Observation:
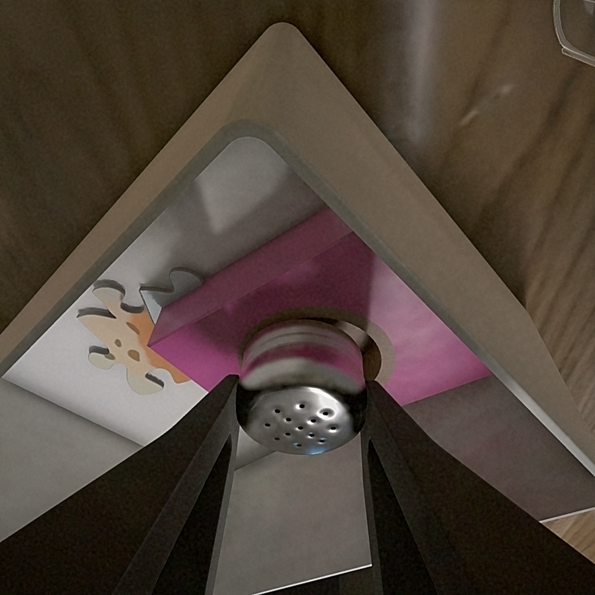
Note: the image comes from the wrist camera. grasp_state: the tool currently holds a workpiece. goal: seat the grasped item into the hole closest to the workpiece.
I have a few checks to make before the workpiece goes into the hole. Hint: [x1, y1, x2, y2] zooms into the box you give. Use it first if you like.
[130, 260, 430, 560]
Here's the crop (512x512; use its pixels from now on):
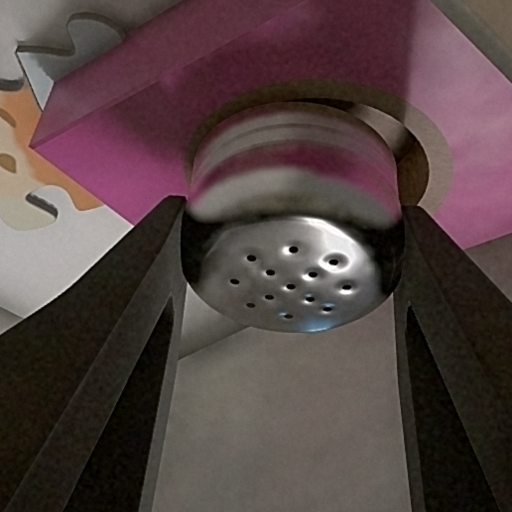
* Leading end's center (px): (294, 176)
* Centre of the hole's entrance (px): (317, 177)
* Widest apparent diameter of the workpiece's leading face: 202 px
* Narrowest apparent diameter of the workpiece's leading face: 139 px
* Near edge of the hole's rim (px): (320, 97)
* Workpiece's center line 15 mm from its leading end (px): (292, 251)
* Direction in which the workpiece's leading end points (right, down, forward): [0.03, -0.62, 0.78]
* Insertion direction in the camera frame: [0.04, -0.65, 0.76]
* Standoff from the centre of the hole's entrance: 1.5 mm
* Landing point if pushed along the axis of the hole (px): (294, 169)
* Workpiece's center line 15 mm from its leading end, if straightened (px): (291, 253)
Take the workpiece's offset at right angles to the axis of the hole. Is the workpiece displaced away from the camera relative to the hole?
No
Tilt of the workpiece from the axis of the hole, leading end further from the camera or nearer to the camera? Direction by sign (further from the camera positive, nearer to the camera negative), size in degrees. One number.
2
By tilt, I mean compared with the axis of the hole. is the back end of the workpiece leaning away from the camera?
no
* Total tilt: 2 degrees
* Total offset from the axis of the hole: 4.3 mm
